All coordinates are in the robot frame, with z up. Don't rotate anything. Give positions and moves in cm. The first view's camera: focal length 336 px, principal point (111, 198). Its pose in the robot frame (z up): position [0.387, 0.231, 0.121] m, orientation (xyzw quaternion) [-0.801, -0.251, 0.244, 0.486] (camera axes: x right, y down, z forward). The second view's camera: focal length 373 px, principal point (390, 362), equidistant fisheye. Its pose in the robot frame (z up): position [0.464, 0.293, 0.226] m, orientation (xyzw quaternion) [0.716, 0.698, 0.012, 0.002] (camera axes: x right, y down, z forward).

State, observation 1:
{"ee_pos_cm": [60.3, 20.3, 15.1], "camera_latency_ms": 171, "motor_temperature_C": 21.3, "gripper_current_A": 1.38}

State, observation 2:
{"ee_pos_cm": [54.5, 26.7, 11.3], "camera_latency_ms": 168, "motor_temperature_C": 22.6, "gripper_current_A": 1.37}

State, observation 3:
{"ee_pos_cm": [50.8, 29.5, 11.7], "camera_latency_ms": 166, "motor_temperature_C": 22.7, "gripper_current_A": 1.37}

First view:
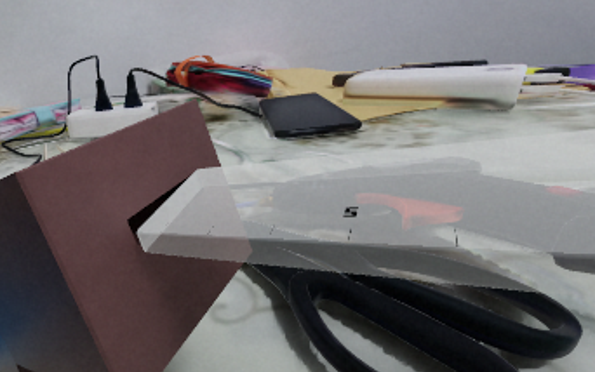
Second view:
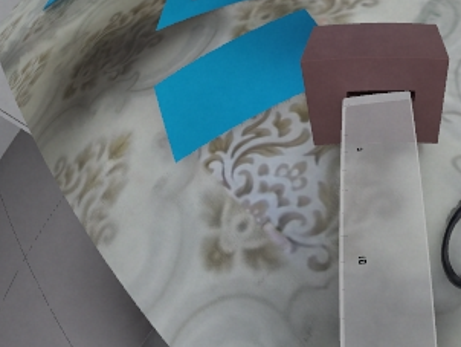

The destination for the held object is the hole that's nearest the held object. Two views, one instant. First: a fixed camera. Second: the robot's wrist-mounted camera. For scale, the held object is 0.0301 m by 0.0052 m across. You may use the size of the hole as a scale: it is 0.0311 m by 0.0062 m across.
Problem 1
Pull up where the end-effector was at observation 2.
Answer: [54.5, 26.7, 11.3]
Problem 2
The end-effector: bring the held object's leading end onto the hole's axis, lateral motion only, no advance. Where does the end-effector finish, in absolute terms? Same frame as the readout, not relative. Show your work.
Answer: Now at [50.8, 29.5, 11.7]
Move by [0.0, 0.2, 0.0]
x: 50.8 + 0.0 = 50.8
y: 29.5 + 0.2 = 29.7
z: 11.7 + 0.0 = 11.7
=> [50.8, 29.7, 11.7]
